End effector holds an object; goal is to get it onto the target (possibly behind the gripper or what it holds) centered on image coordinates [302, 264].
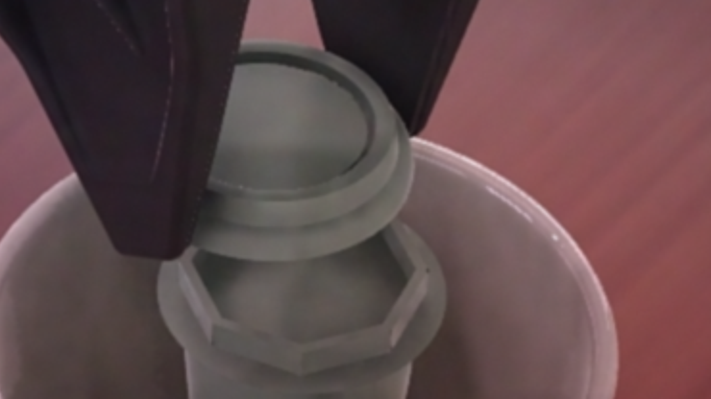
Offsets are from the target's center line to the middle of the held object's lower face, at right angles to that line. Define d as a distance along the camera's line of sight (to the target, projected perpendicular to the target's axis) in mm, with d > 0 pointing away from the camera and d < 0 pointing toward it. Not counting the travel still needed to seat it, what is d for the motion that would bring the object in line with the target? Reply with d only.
-1.9

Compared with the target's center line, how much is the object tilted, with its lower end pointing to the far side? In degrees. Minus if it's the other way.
-3

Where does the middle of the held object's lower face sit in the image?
(264, 164)

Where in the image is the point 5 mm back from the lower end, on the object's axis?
(266, 132)

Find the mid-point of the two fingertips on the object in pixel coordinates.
(281, 190)

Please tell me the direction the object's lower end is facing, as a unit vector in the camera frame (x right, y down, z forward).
[-0.07, 0.78, 0.62]

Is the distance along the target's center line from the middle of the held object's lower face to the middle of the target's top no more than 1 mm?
no

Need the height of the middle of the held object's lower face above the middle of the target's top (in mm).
14.8 mm

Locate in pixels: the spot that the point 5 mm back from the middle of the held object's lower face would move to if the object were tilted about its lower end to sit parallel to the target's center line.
(265, 133)
